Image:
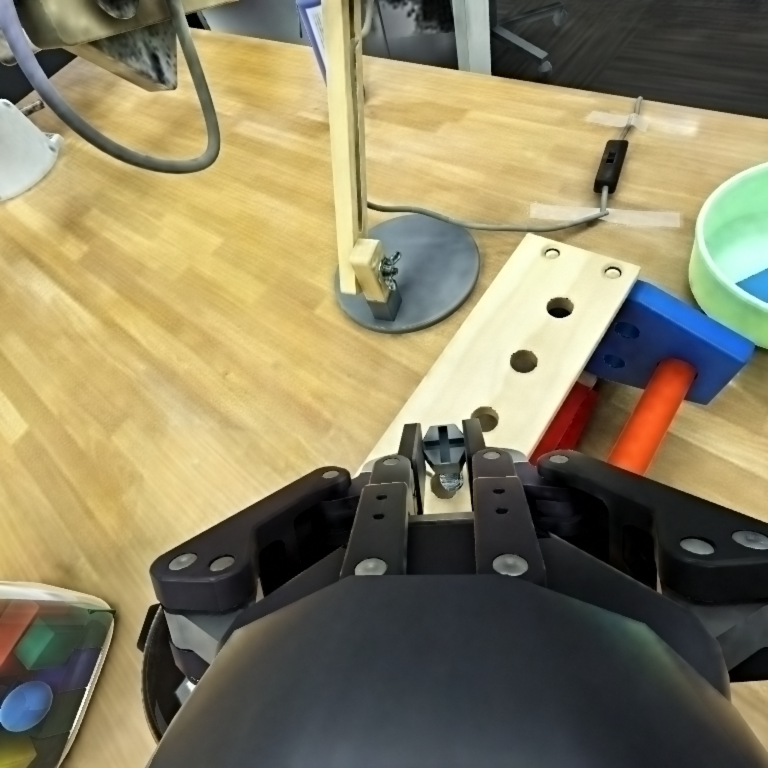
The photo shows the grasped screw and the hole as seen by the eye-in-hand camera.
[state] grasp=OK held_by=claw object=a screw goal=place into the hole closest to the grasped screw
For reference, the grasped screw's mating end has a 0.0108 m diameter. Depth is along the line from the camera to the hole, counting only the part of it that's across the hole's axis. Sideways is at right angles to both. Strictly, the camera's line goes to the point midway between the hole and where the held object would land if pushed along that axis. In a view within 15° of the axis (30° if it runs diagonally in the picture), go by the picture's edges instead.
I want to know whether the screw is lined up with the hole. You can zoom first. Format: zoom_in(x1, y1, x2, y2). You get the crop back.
zoom_in(410, 420, 510, 520)
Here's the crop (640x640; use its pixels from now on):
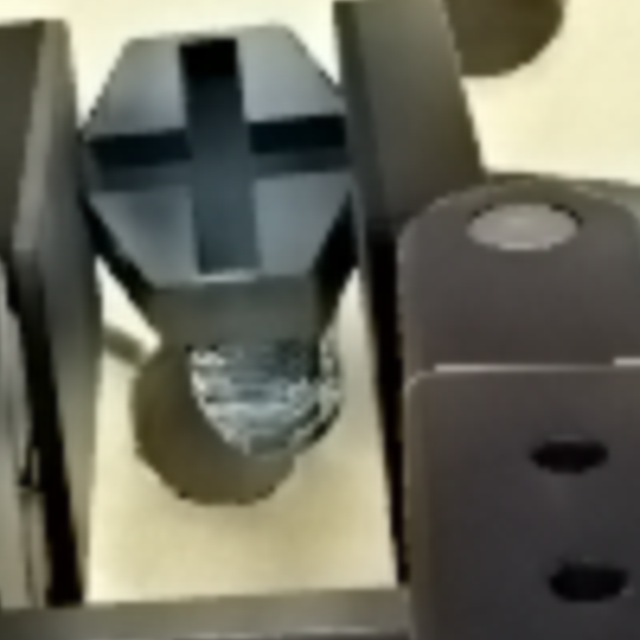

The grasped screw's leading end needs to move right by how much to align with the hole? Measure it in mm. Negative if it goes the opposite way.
-3.7

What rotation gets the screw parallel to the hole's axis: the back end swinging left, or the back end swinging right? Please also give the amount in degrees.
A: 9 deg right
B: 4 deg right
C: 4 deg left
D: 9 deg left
C

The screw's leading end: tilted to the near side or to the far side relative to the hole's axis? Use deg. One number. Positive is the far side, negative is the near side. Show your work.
Leading end at [277, 415]
50 mm back along its center line: [219, 161]
If it were straight, that would be at [186, 210]
The difference has a component of 31.1 px to the far side
At about 15.47 px/mm, that's 31.1 / 15.47 = 2.0 mm
Its back end leans asin(2.0 / 50) = 2° that way, so its leading end points to the near side
So: -2

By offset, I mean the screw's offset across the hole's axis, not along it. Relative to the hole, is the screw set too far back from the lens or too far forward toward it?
Too far forward toward the lens, 2.7 mm.

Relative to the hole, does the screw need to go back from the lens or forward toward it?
Back from the lens, 2.7 mm.

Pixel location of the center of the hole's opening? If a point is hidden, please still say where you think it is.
[221, 410]

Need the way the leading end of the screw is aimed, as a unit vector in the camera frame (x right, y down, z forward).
[0.20, 0.51, 0.84]

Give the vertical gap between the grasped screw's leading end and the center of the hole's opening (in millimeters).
2.0 mm

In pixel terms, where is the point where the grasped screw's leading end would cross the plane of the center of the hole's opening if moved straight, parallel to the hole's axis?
[280, 421]
